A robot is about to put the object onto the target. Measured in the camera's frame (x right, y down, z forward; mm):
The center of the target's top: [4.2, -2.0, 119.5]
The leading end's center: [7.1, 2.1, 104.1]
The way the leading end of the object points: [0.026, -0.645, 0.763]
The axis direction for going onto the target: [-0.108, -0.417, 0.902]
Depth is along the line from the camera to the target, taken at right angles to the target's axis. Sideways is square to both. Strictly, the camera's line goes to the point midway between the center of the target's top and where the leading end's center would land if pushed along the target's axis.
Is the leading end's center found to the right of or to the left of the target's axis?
Right

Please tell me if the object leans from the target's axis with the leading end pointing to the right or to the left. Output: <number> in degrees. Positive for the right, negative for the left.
12

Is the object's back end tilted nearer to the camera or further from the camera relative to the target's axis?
Further

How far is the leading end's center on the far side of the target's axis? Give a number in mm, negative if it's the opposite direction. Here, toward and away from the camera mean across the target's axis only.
-2.2
